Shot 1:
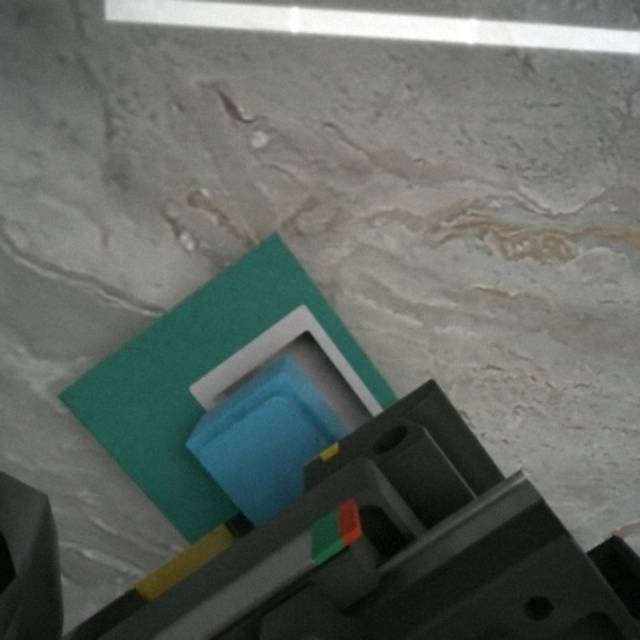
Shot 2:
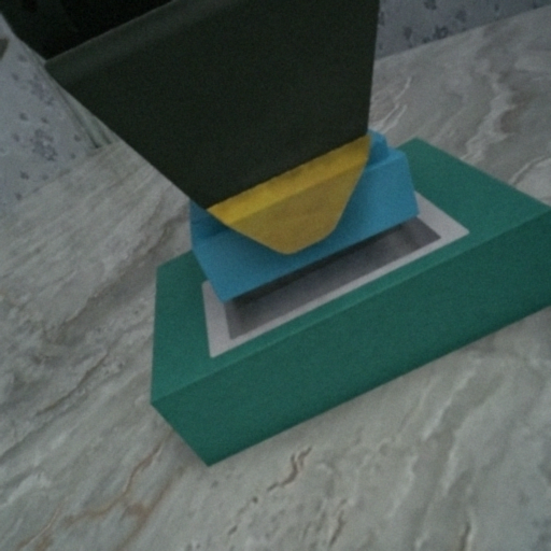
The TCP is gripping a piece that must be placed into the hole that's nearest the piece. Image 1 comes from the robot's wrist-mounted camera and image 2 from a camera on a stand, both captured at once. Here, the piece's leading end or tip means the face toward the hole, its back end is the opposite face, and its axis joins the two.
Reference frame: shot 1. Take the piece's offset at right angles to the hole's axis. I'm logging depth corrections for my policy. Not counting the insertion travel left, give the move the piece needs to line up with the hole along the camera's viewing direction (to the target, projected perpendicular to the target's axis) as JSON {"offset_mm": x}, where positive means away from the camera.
{"offset_mm": -3}
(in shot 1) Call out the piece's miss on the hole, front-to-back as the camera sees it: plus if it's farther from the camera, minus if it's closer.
+3 mm
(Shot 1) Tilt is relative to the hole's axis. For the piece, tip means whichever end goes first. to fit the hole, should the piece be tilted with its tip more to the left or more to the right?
left
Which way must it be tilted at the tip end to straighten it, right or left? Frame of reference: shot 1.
left
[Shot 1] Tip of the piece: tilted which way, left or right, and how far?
4° to the right
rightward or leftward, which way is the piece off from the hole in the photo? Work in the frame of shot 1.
leftward
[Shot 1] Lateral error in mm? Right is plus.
-5 mm
